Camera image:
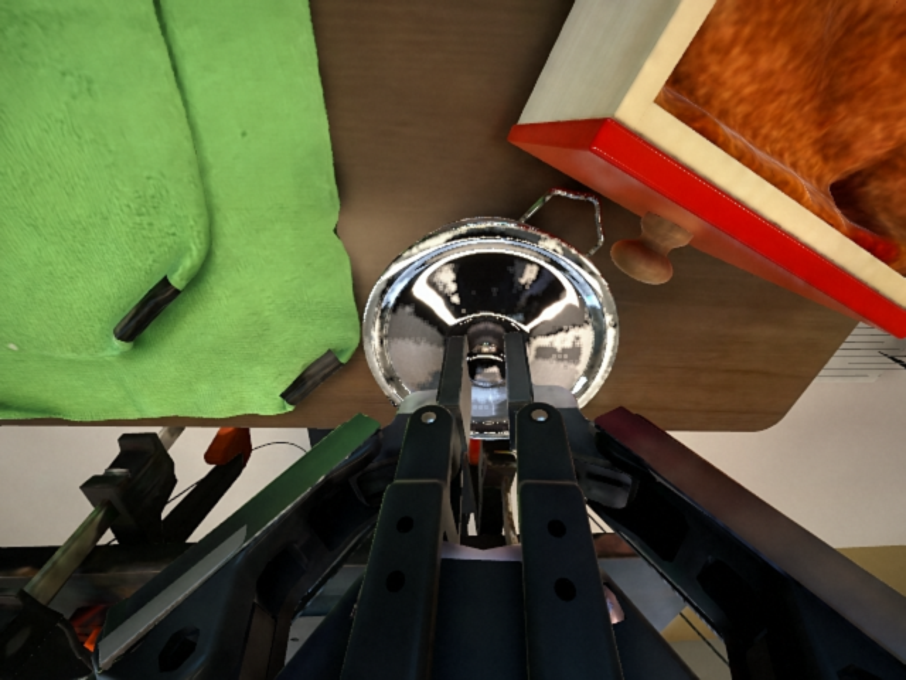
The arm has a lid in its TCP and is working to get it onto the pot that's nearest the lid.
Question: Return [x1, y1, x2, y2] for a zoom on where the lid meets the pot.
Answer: [270, 70, 680, 480]
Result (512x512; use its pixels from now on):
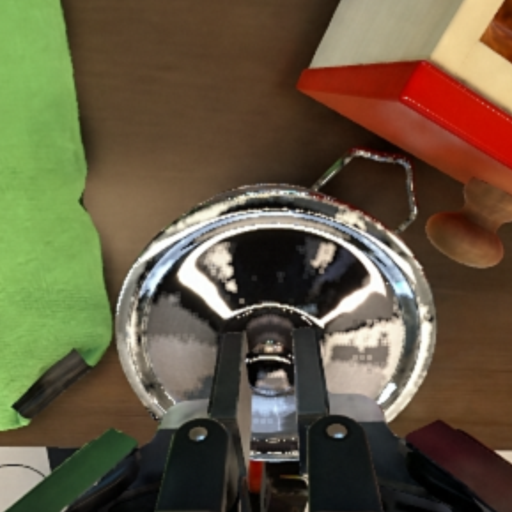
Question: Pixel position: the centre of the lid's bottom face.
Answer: (270, 348)
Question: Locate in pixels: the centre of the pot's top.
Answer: (264, 316)
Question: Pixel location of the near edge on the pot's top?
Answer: (231, 188)
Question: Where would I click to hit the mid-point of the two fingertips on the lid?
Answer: (270, 358)
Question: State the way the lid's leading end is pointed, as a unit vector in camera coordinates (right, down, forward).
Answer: [0.08, -0.53, 0.84]
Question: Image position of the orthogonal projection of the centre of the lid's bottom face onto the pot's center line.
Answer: (276, 363)
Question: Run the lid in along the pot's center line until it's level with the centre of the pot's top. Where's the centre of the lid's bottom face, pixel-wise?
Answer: (258, 303)
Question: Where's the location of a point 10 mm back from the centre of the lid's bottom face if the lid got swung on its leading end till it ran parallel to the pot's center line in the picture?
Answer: (274, 367)
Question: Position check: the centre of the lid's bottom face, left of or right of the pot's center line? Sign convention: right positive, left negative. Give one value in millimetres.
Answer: -1
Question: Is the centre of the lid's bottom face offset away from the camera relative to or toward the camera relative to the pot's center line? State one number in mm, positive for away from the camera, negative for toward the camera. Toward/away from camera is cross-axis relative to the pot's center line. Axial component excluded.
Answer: -6
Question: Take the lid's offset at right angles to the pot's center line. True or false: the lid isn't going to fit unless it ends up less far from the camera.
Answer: False
